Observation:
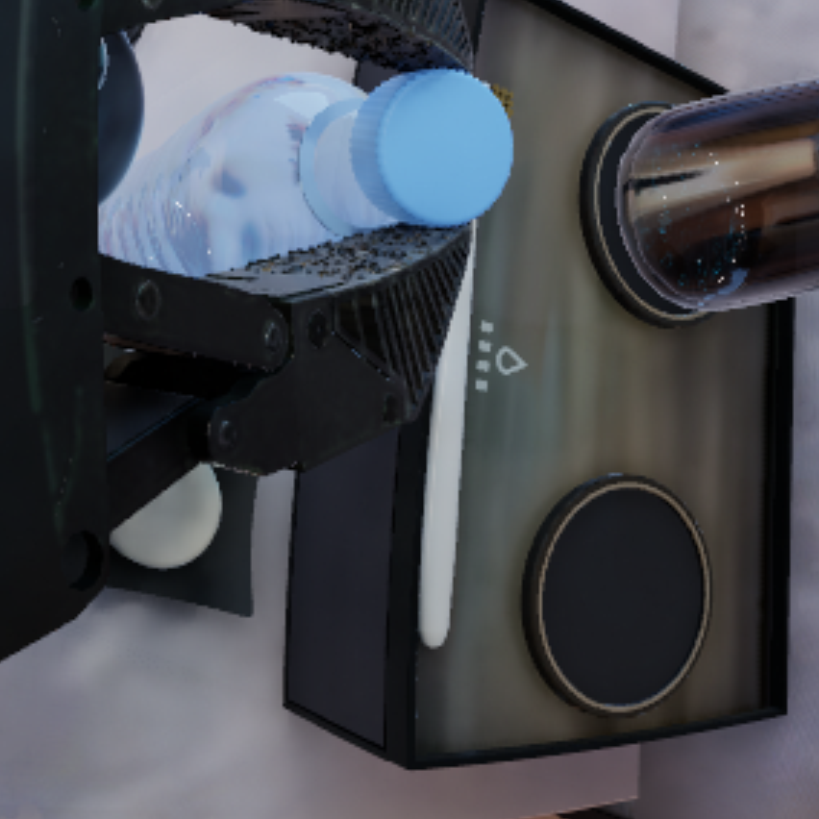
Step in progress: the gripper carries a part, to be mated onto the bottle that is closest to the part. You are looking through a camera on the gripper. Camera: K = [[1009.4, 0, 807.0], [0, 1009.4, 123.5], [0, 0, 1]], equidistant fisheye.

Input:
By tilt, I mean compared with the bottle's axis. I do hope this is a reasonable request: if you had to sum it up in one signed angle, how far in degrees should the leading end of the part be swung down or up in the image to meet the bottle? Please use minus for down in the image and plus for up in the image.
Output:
-8°
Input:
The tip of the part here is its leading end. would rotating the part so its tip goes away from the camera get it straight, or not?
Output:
no
